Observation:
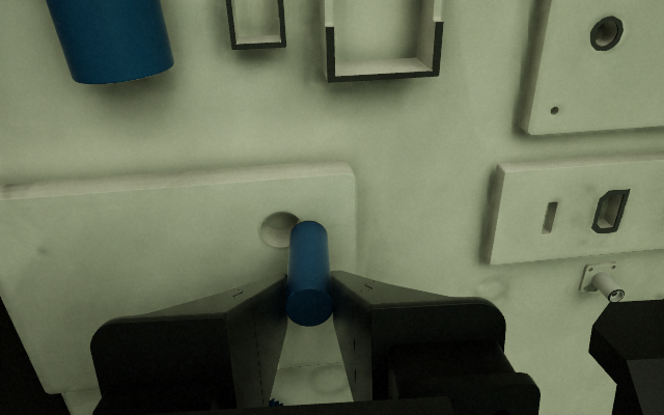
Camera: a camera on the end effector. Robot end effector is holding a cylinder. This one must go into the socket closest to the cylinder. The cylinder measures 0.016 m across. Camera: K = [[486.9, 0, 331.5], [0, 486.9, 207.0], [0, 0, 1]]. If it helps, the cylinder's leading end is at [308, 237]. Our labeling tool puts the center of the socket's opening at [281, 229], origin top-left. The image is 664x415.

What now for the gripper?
Swing the cylinder's rear end 4° right and 5° away from the camera, pivoting on its leading end. Move the cylinder 10.9 mm left and 4.0 mm toward the camera. Then slide it straight in.
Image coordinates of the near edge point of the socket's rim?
[279, 212]
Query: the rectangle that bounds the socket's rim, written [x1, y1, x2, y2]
[261, 212, 302, 247]
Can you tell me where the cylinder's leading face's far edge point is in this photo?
[310, 253]
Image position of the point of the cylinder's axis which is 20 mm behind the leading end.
[308, 261]
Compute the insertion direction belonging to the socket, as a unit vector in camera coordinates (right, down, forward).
[-0.12, -0.49, 0.86]
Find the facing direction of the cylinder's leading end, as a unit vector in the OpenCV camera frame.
[-0.05, -0.42, 0.91]
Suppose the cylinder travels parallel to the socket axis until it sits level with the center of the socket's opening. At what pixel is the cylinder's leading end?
[308, 235]
